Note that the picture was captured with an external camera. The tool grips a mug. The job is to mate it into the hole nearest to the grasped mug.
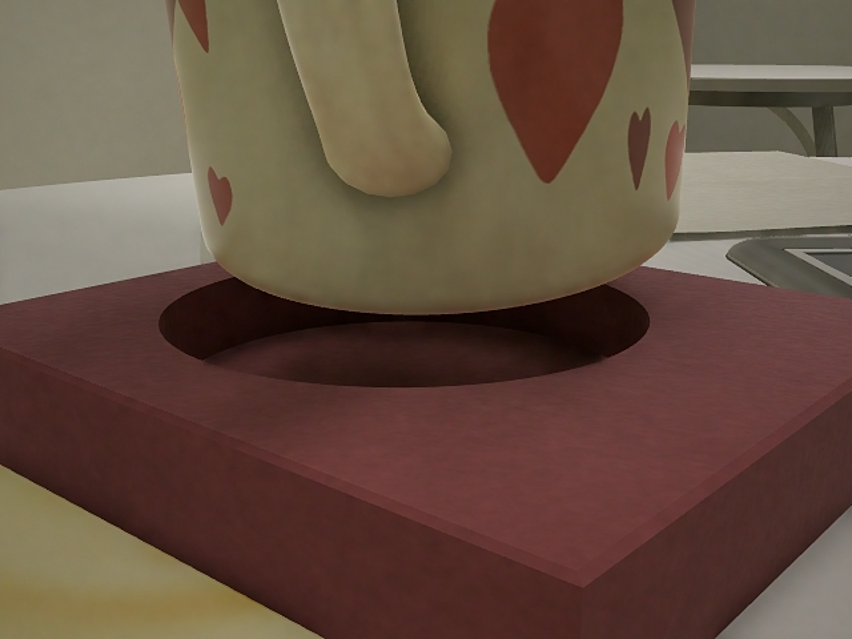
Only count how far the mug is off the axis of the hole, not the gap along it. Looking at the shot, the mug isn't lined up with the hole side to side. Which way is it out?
Right
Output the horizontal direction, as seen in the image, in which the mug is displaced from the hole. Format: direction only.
right
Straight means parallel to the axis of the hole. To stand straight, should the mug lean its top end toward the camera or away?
away
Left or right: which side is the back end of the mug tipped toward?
Left
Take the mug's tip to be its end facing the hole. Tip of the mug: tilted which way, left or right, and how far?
3° to the right
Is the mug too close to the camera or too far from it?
Too far
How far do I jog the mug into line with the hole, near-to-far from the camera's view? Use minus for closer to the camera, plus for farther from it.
-6.8 mm
